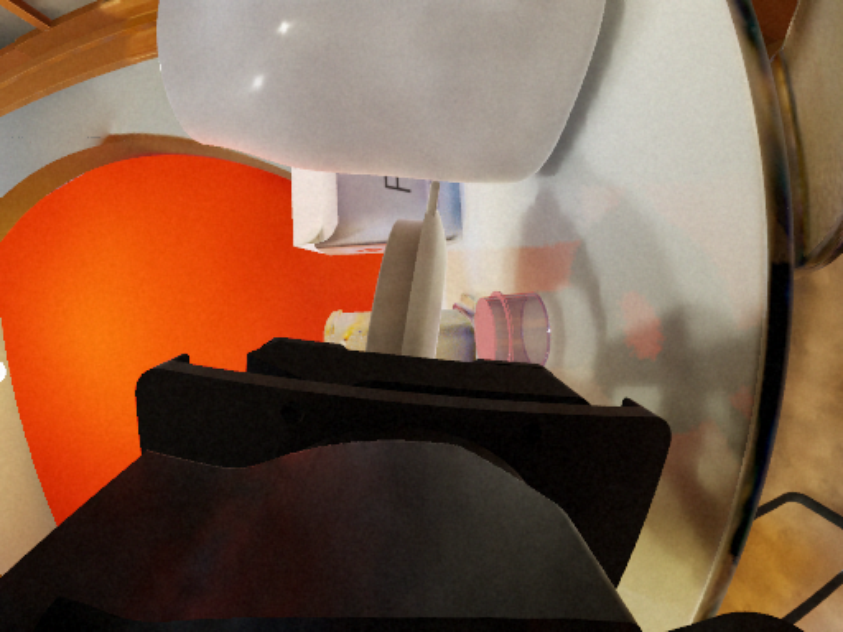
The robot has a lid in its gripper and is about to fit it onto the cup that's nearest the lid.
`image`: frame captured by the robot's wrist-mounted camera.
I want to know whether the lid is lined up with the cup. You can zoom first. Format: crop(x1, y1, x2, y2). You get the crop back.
crop(240, 140, 590, 490)
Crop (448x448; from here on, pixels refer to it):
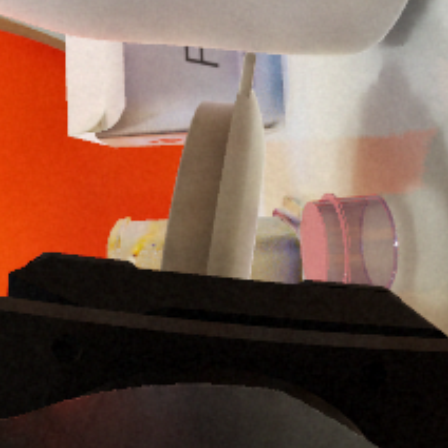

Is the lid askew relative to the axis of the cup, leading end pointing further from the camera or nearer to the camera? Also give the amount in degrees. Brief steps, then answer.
If it were straight, the lid would be seen about 83° from end-on
It's seen about 88° from end-on
Its rear end leans 88 - 83 = 5° further from the camera, so its leading end points nearer to the camera
Final answer: 5° nearer

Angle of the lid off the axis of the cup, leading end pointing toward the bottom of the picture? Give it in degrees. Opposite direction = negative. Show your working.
Leading end at (246, 266)
20 mm back along its center line: (196, 259)
If it were straight, that would be at (195, 270)
The difference has a component of 11.0 px toward the top of the picture
At about 2.53 px/mm, that's 11.0 / 2.53 = 4.3 mm
Its rear end leans asin(4.3 / 20) = 12° that way, so its leading end points toward the bottom of the picture
Final answer: 12

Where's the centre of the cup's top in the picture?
(312, 249)

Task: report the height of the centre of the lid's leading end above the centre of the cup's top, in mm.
28.1

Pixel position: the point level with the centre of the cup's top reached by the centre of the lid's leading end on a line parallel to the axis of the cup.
(315, 261)
